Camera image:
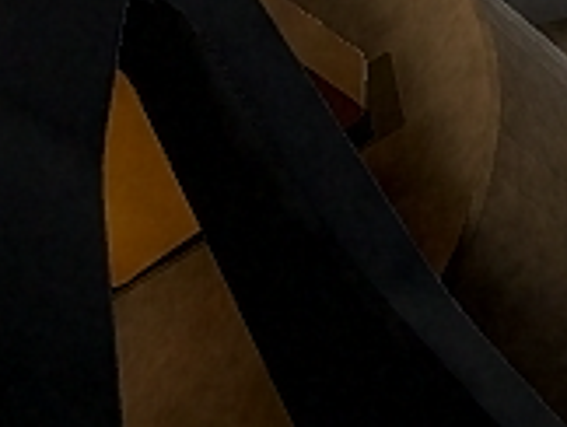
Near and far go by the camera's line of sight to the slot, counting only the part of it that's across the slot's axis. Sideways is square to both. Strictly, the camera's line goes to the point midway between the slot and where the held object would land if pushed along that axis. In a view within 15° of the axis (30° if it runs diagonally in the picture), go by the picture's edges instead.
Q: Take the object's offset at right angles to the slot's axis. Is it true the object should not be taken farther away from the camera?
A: No
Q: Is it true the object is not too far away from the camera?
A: Yes
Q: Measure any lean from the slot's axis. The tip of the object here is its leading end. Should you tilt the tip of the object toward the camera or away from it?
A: away
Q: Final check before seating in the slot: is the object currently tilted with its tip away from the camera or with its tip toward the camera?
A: It is tilted with its tip 12° toward the camera.
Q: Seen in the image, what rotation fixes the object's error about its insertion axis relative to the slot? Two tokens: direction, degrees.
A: anticlockwise 4
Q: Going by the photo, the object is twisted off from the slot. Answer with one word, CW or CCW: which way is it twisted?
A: CW
